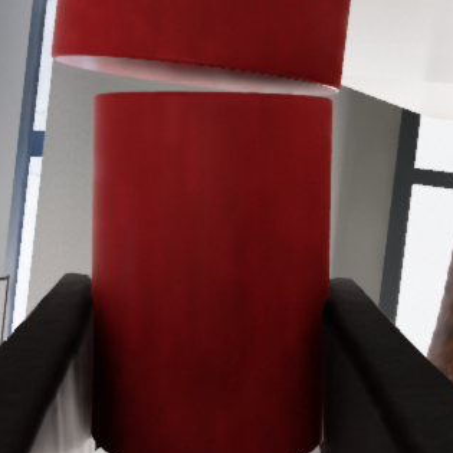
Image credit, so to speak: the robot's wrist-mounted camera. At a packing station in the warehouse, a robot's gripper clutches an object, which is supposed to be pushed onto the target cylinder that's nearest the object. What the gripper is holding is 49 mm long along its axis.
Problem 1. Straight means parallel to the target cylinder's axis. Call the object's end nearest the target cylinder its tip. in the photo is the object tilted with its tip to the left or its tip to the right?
left

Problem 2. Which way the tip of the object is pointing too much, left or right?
It points too much to the left.

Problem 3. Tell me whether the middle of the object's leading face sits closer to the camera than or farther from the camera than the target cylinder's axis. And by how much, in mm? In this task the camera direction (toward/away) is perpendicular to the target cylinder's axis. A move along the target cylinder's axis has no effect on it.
Unclear from this view: somewhere between 10.0 mm closer and 3.0 mm farther. I'd look again from closer, or from another side.

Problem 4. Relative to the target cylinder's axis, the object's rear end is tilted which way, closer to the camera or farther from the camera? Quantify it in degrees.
0°
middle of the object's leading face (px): (213, 96)
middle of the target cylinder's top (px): (196, 77)
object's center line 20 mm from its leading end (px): (211, 231)
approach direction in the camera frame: [0.12, -0.99, -0.02]
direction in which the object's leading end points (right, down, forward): [0.02, -1.00, -0.03]
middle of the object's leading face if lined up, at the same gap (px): (194, 97)
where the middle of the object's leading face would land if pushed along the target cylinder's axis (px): (215, 76)
